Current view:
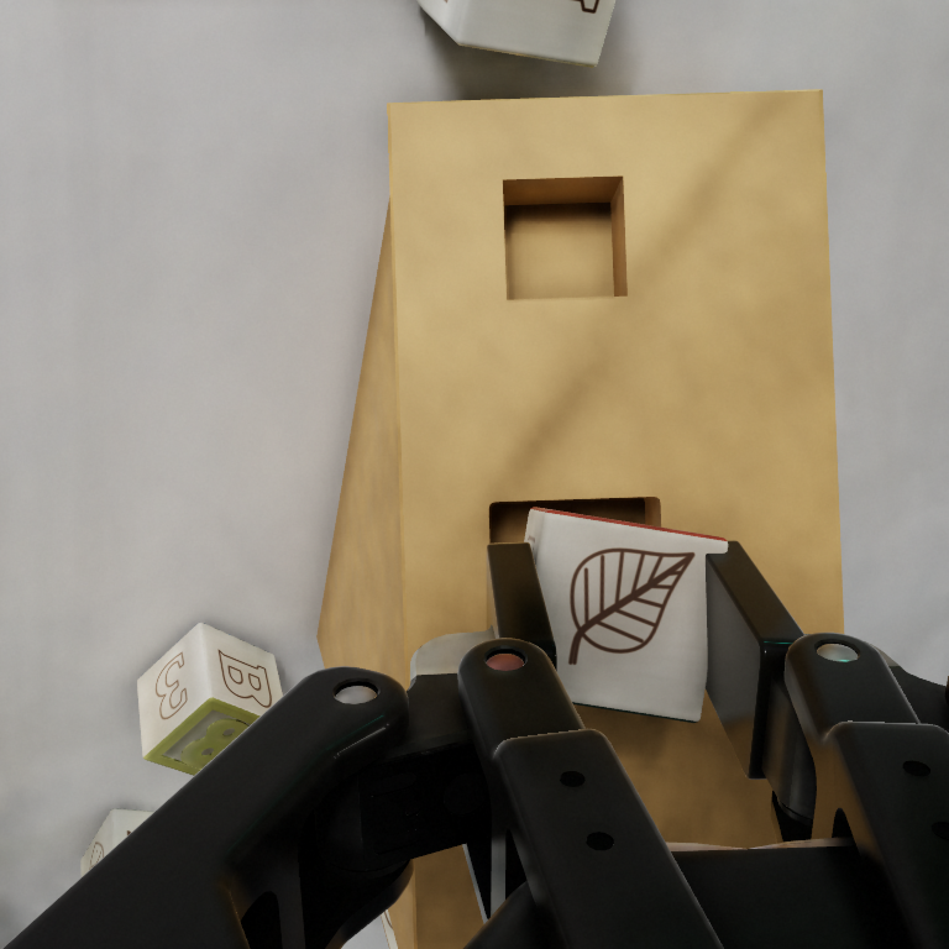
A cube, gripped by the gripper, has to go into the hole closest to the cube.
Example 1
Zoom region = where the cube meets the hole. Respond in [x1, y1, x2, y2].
[340, 380, 730, 770]
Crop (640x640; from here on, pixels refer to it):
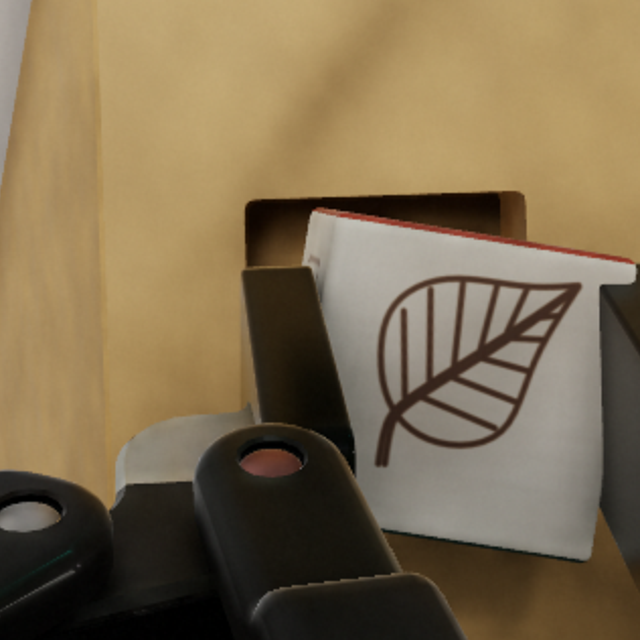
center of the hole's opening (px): (389, 336)
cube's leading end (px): (419, 357)
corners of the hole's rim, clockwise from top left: (243, 199), (525, 190), (535, 473), (252, 483)
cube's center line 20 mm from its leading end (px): (447, 377)
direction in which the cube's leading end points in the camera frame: [-0.03, 0.01, 1.00]
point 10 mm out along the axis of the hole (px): (398, 344)
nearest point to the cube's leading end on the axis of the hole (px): (393, 340)
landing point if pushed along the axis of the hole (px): (413, 352)
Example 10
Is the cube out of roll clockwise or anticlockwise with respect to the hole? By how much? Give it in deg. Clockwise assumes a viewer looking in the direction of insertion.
clockwise, 11 degrees
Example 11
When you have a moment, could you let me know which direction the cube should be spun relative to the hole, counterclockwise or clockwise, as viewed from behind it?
Counterclockwise
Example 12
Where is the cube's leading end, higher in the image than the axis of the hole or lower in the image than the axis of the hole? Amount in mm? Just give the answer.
lower, 1.9 mm
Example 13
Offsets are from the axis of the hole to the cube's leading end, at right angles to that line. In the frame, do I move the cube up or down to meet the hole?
up
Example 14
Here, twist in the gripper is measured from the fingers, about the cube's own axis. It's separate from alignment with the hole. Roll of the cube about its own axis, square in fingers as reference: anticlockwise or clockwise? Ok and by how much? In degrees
clockwise, 10 degrees
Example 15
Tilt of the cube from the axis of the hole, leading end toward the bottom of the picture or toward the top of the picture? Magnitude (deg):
0 degrees
